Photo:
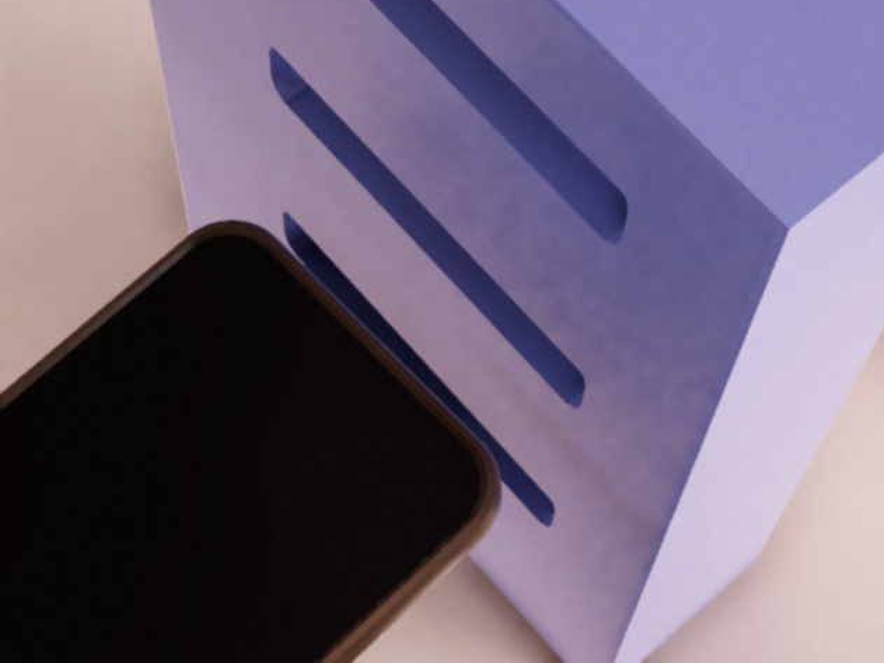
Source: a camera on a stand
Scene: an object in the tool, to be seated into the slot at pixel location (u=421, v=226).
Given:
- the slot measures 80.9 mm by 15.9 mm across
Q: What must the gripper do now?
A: Tilt the object's rear end 4.4° up in the image and 4.2° towards the camera, pivoting on its leading end. Move the object 11 mm up in the image and 19 mm towards the camera. Then push it straight in.
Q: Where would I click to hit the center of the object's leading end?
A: [378, 342]
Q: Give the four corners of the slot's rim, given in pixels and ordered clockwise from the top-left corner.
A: [268, 41], [587, 379], [578, 416], [272, 89]
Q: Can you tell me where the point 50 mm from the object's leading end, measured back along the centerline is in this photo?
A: [159, 538]
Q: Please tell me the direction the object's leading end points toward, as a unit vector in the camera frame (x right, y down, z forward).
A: [0.72, -0.65, 0.27]
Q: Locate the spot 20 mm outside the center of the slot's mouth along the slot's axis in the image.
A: [328, 295]
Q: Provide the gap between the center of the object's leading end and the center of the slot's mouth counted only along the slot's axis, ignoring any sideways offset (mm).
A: 13 mm
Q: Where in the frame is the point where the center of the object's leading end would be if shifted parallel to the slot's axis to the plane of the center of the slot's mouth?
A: [435, 299]
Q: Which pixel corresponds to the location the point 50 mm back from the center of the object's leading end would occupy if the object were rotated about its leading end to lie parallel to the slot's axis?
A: [146, 519]
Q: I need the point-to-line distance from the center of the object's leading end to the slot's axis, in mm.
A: 22 mm
